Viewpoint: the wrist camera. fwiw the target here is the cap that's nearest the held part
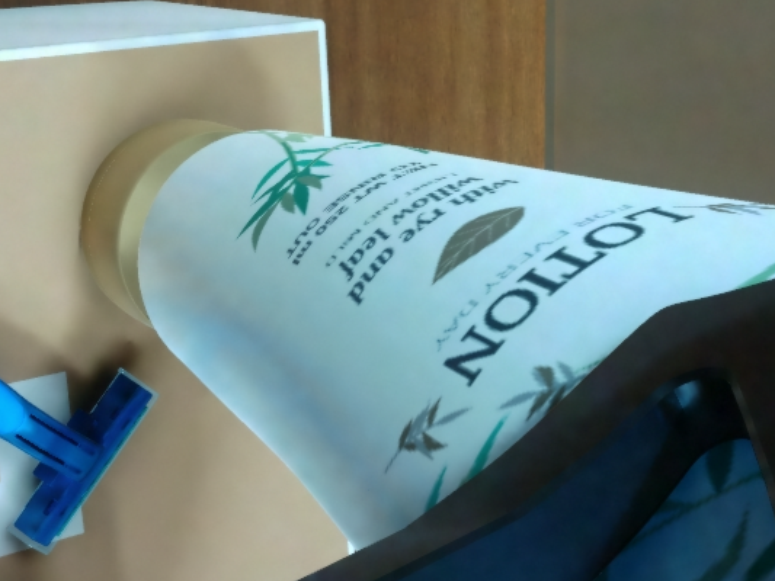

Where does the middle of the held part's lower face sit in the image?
[262, 259]

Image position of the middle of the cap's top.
[223, 239]

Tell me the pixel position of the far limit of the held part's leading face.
[370, 303]

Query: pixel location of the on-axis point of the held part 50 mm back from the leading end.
[368, 299]

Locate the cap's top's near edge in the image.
[126, 200]

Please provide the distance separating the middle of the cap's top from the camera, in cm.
28.3 cm

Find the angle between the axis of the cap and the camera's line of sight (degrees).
28 degrees

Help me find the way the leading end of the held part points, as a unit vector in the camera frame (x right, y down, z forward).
[-0.40, -0.13, 0.91]

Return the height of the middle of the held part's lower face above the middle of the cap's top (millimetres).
33 mm

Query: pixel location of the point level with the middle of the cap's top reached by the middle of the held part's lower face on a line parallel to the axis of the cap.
[189, 229]

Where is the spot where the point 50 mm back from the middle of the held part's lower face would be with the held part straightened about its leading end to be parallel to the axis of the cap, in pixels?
[409, 319]

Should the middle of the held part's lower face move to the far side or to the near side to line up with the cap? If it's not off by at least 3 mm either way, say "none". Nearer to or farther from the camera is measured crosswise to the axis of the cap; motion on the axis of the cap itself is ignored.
Far side

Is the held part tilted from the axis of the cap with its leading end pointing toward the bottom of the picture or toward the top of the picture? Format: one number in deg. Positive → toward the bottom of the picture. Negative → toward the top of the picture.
+1

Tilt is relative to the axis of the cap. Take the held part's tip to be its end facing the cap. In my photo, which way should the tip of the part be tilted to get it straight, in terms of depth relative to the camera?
Toward the camera

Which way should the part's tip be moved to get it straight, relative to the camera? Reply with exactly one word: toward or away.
toward
